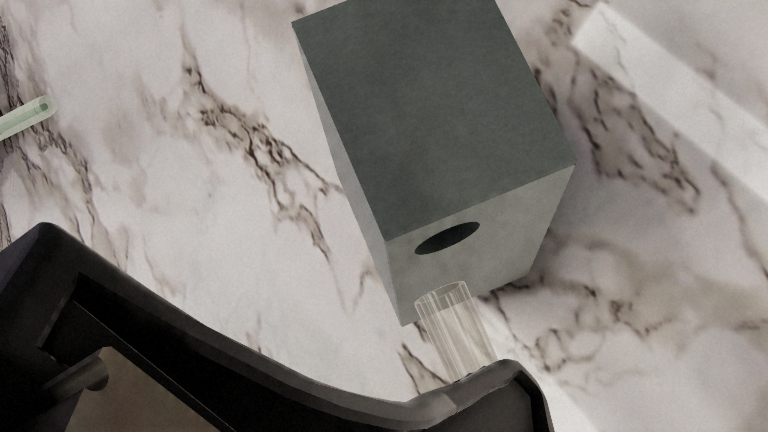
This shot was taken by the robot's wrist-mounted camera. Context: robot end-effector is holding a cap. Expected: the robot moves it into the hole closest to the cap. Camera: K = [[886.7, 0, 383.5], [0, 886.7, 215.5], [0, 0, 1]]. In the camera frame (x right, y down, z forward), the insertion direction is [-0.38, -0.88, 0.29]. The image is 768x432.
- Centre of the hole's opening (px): x=447, y=238
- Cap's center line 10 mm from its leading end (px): x=460, y=340
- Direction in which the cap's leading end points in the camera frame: [-0.39, -0.88, 0.27]
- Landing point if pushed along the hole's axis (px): x=420, y=250
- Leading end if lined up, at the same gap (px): x=466, y=280
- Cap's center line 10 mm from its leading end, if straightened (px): x=460, y=340
